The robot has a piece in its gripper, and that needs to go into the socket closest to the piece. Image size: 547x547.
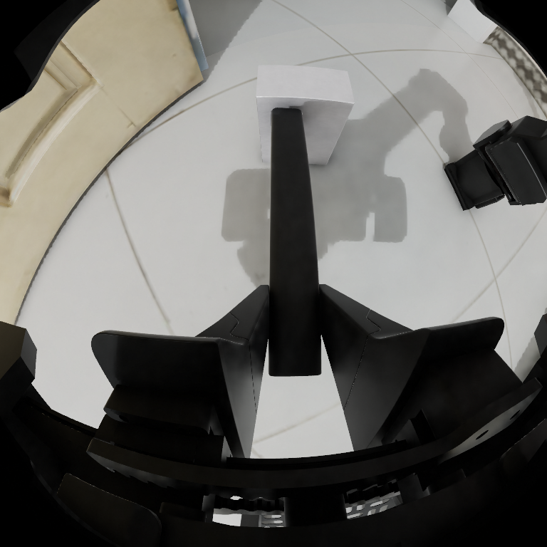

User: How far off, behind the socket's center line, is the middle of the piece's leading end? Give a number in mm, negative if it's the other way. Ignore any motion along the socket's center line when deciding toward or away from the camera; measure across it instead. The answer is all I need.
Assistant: -6
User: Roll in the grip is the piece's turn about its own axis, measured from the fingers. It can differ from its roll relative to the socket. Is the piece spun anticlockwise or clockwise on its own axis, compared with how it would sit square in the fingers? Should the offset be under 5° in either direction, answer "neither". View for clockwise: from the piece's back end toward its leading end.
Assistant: neither
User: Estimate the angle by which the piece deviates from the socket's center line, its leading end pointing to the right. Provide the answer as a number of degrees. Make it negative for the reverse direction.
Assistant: -1
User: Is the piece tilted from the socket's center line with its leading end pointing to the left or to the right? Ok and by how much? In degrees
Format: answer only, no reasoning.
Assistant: 1° left
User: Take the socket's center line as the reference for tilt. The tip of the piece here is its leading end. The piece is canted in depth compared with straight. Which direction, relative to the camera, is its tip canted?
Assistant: Away from the camera
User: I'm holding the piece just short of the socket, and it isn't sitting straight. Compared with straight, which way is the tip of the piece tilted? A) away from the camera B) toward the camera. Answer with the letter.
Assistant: A
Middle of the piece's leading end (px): [286, 119]
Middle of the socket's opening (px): [285, 119]
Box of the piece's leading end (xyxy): [270, 107, 302, 131]
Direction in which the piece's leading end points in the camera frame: [0.00, -0.95, 0.32]
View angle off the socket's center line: 51°
